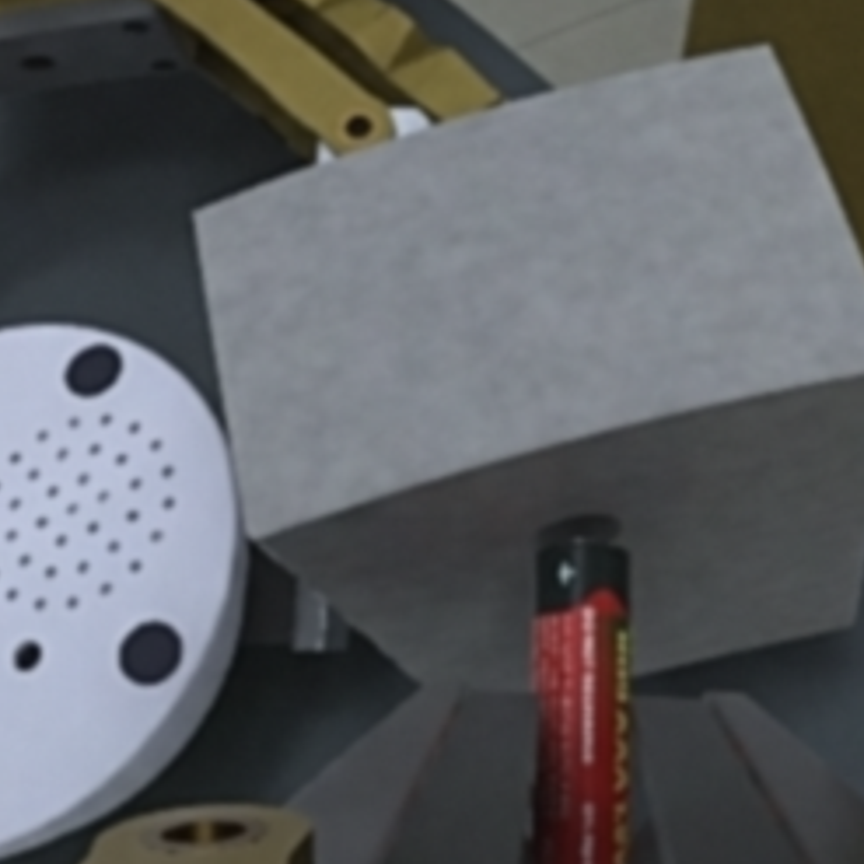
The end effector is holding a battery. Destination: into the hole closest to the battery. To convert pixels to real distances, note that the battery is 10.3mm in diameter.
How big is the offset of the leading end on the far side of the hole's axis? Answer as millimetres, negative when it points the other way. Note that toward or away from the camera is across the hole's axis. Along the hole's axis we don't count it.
-8.1
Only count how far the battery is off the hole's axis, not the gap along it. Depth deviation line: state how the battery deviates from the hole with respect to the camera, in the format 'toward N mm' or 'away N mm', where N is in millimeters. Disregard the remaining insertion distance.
toward 8.1 mm
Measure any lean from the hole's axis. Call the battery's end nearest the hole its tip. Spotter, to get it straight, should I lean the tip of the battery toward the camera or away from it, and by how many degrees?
Away from the camera, 9°
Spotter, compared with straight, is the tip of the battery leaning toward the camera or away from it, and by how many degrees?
Toward the camera, 9°
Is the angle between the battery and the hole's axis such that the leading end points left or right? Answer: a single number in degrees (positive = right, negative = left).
14
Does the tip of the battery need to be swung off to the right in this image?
No.
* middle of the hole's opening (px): (574, 536)
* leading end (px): (582, 542)
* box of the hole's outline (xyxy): [525, 513, 623, 557]
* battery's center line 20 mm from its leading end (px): (581, 727)
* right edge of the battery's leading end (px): (631, 542)
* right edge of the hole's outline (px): (623, 524)
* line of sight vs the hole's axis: 67°
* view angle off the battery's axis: 77°
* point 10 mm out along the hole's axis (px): (594, 615)
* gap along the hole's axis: 4.3 mm
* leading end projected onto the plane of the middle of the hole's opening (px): (573, 506)
